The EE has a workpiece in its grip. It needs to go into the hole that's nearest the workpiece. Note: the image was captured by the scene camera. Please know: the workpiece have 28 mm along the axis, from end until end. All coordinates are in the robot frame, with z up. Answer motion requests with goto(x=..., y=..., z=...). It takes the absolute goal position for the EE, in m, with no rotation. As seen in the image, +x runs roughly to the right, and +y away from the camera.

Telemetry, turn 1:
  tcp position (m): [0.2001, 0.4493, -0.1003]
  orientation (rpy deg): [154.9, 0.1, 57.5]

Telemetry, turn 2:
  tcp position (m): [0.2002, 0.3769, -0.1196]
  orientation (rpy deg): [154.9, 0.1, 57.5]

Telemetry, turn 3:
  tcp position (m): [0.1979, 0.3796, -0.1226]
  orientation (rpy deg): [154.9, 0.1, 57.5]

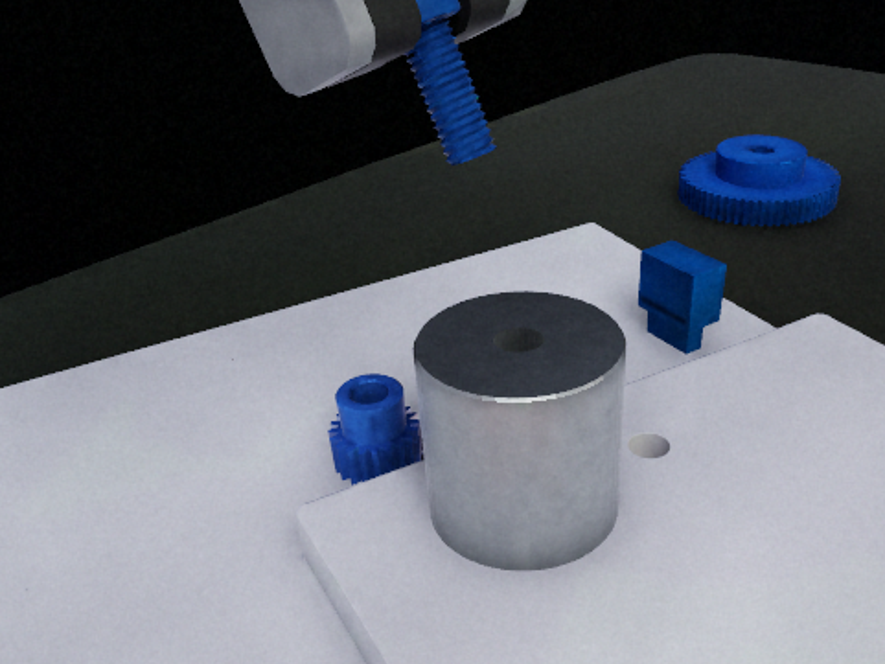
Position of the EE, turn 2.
[0.2002, 0.3769, -0.1196]
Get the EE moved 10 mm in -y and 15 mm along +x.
goto(x=0.2129, y=0.3696, z=-0.1226)
